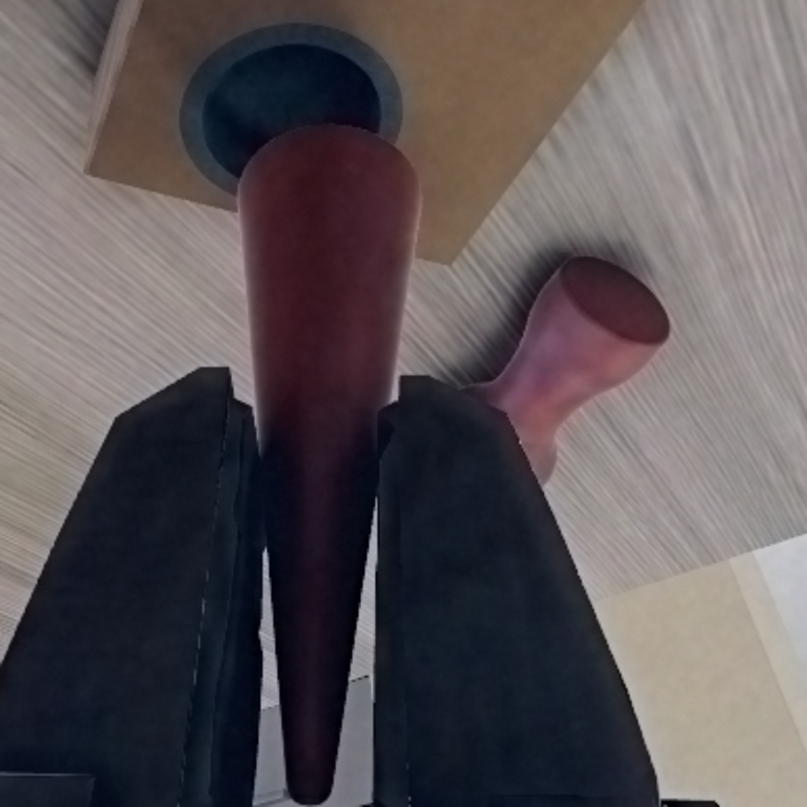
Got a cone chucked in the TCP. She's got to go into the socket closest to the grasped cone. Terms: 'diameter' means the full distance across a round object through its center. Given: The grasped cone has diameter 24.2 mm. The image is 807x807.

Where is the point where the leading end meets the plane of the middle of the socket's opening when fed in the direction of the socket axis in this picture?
[318, 124]

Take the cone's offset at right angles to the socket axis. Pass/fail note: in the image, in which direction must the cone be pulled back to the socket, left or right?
Left

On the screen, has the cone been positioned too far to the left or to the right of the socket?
It has been positioned too far to the right.

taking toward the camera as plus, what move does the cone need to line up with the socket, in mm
+1.0 mm

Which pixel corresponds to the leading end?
[329, 200]

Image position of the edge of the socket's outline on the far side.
[301, 189]

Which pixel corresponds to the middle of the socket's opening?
[292, 122]

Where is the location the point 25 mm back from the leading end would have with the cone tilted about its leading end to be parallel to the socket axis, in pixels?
[350, 346]

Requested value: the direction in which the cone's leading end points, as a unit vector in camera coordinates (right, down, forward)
[0.04, -0.70, 0.71]

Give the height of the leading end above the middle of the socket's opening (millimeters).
16.2 mm

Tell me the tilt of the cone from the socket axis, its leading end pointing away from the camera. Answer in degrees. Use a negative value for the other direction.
+5

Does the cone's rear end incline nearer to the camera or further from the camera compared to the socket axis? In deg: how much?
nearer, 5°
